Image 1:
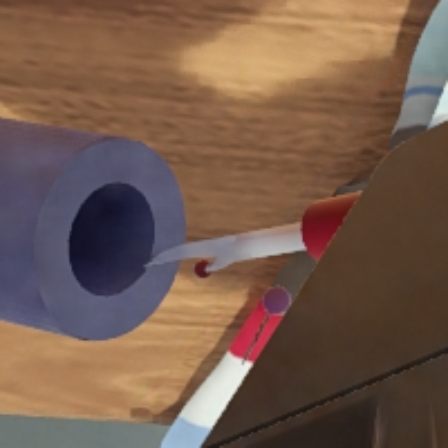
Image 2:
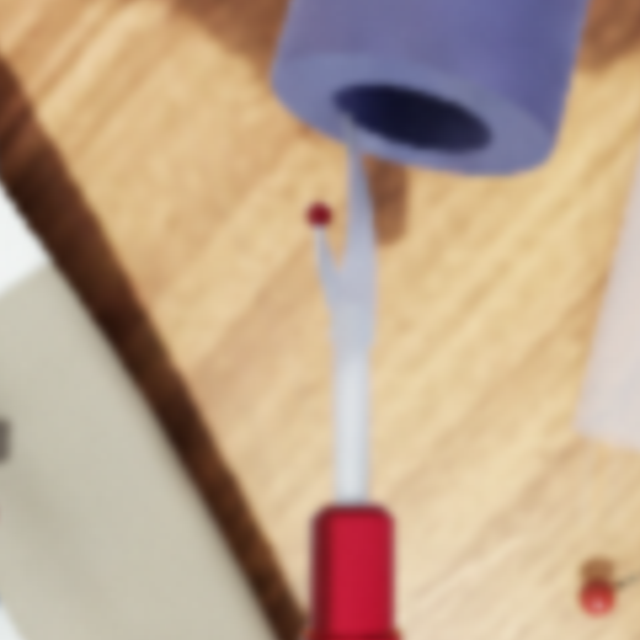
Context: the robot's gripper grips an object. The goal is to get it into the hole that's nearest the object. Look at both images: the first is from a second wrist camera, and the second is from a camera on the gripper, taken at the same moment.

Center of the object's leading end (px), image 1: [142, 263]
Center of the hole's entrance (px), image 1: [113, 240]
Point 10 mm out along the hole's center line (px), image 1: [186, 254]
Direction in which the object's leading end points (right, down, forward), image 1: [-0.75, 0.12, 0.65]
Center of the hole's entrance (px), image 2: [411, 119]
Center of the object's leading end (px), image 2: [349, 110]
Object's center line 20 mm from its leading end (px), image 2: [354, 394]
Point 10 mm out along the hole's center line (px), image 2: [376, 250]
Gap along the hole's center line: 1 mm
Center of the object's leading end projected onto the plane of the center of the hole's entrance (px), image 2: [352, 101]
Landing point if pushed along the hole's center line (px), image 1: [137, 262]
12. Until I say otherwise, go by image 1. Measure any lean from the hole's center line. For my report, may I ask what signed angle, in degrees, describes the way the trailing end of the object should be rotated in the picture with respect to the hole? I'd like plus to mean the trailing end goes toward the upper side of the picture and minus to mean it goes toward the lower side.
-13°
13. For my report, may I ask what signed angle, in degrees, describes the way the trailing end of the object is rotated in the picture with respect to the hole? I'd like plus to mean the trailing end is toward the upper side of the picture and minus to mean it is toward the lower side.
+13°
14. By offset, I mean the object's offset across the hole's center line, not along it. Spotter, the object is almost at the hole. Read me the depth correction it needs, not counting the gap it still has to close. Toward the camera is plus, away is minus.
+4 mm
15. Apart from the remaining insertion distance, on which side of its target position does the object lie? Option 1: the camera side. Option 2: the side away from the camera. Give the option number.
2
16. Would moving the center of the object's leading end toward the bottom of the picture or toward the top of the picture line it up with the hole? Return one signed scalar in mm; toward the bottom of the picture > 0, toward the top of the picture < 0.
-2
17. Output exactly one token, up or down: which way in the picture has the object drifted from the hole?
down
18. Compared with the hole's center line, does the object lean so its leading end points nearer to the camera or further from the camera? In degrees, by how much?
Further, 13 deg
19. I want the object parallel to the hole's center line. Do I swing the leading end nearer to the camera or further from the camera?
Nearer
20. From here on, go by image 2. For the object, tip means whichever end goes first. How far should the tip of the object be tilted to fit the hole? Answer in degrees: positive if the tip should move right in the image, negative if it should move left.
+16°
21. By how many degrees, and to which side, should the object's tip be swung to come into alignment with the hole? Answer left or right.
16 degrees, right
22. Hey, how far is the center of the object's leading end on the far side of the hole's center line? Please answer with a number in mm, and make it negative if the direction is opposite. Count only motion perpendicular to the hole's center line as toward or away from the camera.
0
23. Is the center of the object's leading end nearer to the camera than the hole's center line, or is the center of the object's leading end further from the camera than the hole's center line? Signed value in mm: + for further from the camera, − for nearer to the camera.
0
